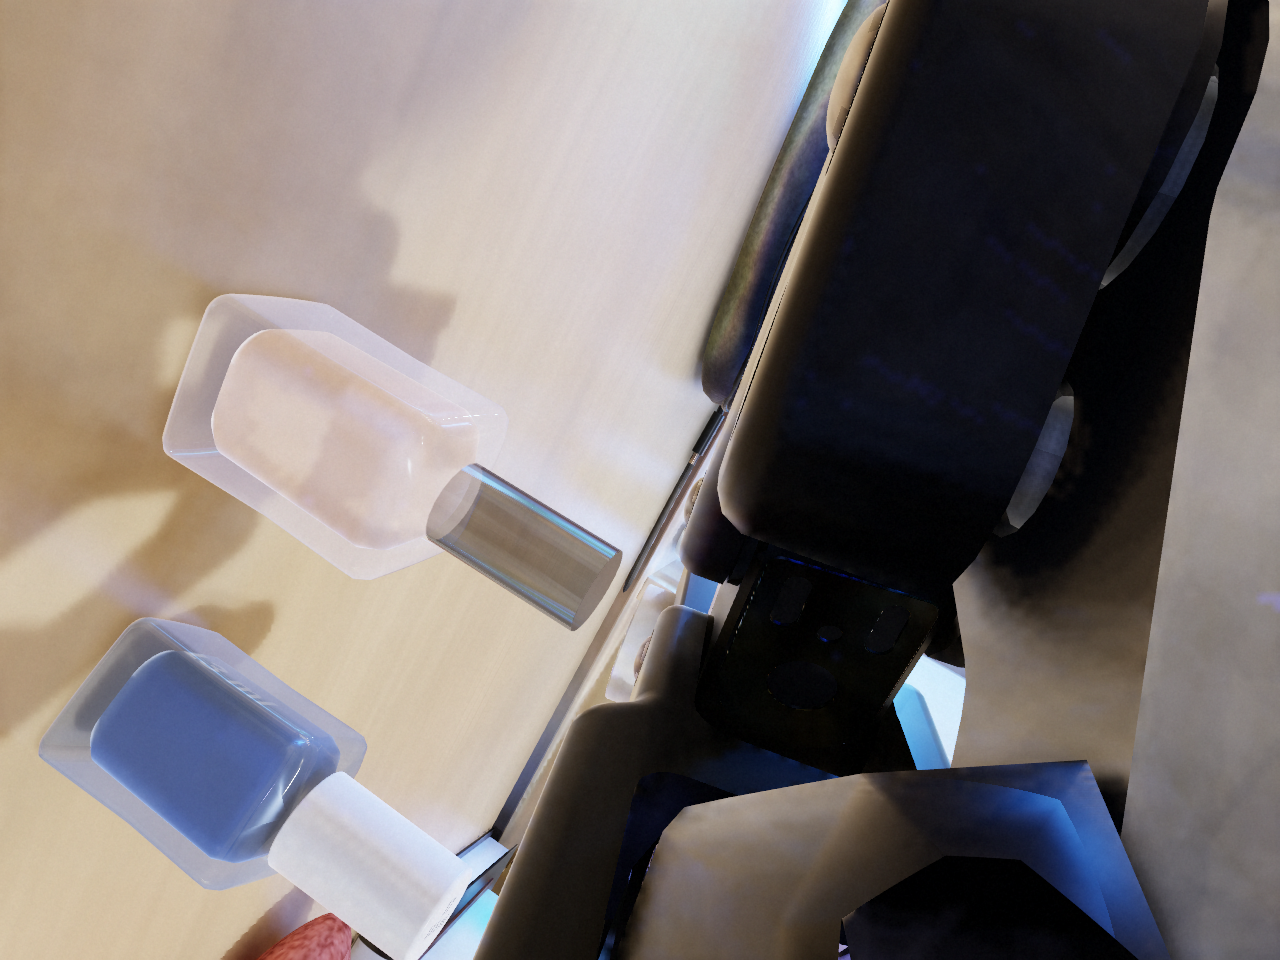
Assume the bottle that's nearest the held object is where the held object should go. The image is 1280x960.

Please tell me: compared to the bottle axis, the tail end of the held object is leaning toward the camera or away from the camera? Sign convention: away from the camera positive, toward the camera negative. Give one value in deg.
3
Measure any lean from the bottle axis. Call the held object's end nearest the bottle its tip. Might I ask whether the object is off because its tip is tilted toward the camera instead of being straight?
Yes
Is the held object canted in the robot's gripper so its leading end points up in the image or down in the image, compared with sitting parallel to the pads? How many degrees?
Can't tell exactly from this view: probably between 24° up and 8° down. A closer look or another angle would help.
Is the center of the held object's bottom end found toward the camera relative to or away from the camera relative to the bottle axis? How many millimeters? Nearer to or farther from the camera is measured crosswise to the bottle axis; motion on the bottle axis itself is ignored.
4.8 mm away
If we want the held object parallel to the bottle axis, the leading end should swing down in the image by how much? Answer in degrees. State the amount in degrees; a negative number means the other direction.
-10
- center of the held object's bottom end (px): x=627, y=640
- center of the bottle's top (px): x=597, y=591
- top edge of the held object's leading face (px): x=649, y=583
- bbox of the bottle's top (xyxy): [571, 550, 623, 631]
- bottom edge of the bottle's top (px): x=572, y=632
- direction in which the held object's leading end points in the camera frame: [-0.93, -0.35, 0.13]
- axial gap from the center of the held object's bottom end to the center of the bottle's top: 6.6 mm
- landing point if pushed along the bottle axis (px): x=589, y=615
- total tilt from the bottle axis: 10°
